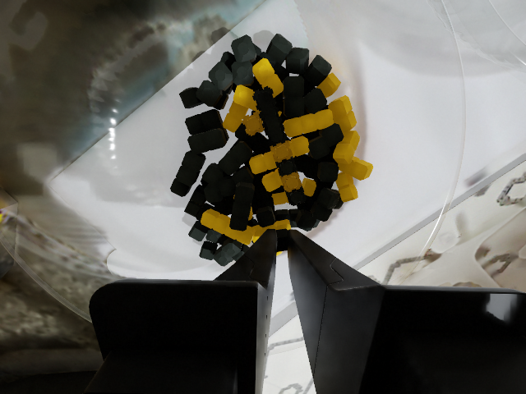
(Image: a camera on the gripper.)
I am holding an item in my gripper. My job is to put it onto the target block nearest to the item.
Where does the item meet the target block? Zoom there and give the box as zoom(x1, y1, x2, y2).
zoom(230, 190, 330, 290)
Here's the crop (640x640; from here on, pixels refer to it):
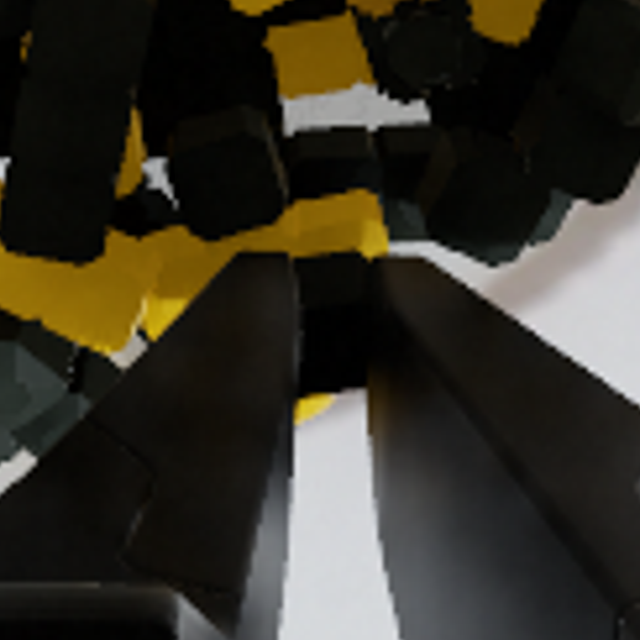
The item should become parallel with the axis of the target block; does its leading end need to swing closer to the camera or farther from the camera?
farther
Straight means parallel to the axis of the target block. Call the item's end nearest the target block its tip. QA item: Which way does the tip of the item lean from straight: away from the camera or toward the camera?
The tip leans 8° toward the camera.
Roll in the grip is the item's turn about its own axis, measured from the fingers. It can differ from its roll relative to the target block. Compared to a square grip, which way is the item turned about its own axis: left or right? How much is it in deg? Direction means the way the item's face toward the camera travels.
12° left
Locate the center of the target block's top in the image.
[265, 287]
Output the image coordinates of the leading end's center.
[325, 296]
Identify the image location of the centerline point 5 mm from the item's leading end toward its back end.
[329, 338]
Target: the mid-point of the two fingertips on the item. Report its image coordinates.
[313, 317]
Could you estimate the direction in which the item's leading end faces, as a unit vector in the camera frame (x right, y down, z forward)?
[0.01, -0.48, 0.88]
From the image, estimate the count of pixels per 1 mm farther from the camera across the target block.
10.8
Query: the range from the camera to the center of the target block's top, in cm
12.0 cm
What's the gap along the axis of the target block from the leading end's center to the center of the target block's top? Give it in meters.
0.0033 m
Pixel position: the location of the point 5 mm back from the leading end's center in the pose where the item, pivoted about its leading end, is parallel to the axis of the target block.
[330, 330]
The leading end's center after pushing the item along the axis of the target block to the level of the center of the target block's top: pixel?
[322, 276]
